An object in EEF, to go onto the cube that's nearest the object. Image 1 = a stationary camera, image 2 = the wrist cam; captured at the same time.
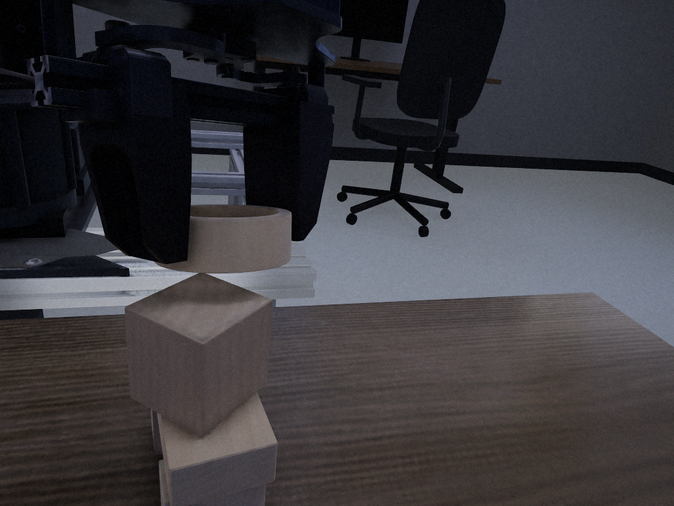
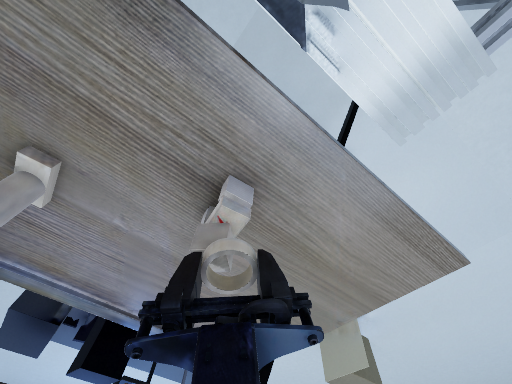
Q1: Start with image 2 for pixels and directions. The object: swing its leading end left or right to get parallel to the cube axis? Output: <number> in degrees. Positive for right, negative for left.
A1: 5.4
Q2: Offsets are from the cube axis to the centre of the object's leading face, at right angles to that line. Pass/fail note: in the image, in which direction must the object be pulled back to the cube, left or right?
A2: Left
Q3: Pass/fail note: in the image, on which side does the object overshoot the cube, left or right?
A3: Right
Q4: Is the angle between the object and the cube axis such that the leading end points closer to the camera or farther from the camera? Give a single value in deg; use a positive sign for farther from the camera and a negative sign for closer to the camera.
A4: 12.4
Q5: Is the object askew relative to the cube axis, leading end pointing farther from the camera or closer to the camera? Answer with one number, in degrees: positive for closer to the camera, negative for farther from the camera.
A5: -12.4
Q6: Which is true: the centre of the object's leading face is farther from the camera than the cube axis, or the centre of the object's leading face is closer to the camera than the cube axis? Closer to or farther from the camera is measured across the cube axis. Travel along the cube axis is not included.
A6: closer
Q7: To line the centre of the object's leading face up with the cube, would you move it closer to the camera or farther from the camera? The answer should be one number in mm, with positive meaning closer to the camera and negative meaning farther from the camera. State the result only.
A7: -12.7
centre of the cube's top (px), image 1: [202, 302]
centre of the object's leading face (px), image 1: [224, 258]
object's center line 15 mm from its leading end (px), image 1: [224, 211]
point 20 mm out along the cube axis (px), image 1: [202, 237]
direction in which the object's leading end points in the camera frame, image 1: [-0.03, 0.98, 0.19]
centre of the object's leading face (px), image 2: [229, 259]
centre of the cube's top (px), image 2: [210, 261]
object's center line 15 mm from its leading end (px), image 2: [229, 273]
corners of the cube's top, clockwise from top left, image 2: [188, 250], [225, 248], [231, 272], [196, 273]
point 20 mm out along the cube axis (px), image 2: [205, 282]
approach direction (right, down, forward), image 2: [0.04, -0.56, 0.83]
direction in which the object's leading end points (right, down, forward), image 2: [-0.09, -0.39, 0.91]
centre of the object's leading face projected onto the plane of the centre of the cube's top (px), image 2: [230, 254]
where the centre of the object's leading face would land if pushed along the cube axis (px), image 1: [224, 273]
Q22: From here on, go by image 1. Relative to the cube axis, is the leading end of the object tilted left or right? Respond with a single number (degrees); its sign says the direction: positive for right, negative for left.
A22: 1.4
